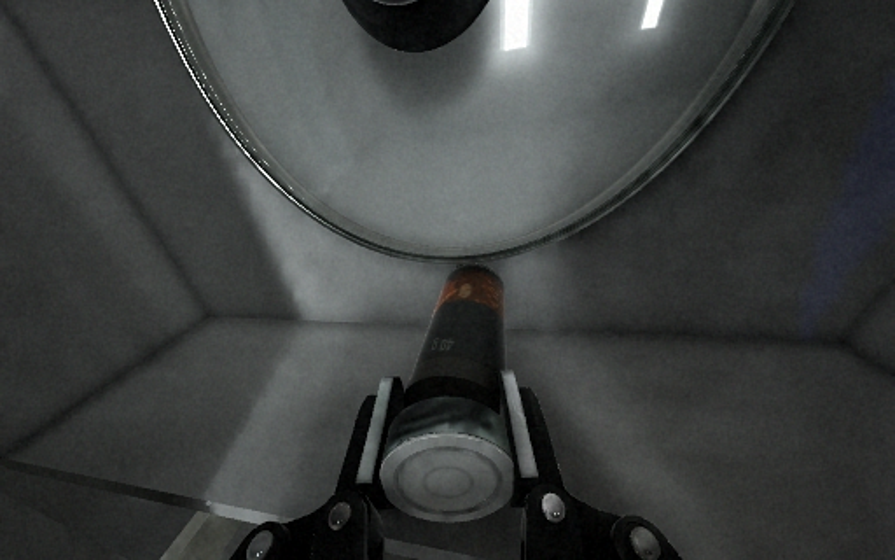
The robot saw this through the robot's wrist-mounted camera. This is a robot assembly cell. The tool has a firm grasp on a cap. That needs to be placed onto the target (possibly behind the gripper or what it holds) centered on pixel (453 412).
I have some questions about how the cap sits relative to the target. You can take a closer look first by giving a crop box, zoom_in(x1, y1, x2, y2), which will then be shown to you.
zoom_in(380, 350, 570, 540)
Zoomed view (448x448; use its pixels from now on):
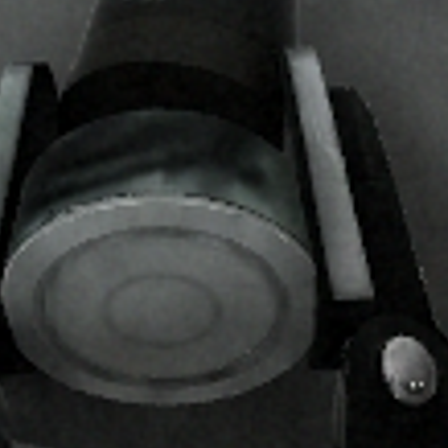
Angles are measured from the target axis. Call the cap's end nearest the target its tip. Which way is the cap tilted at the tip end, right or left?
Left
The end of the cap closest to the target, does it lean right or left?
It leans left.
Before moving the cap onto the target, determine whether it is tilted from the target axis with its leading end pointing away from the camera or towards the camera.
Away
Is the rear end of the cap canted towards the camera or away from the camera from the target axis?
Towards
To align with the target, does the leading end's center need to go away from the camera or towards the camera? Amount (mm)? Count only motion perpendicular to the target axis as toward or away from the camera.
4.3 mm away
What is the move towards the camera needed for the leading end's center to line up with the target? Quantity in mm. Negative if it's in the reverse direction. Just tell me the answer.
-4.3
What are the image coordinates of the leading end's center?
x=162, y=215
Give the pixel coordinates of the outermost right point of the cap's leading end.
x=302, y=227
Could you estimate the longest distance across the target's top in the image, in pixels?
248
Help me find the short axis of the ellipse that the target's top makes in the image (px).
149
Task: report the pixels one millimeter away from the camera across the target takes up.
3.7
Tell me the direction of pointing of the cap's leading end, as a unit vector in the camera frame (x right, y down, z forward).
[0.01, -0.40, 0.92]
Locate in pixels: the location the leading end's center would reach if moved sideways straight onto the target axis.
x=160, y=231
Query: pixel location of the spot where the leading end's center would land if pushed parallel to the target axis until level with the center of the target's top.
x=176, y=130
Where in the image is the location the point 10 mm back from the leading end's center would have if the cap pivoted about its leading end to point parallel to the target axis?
x=148, y=293
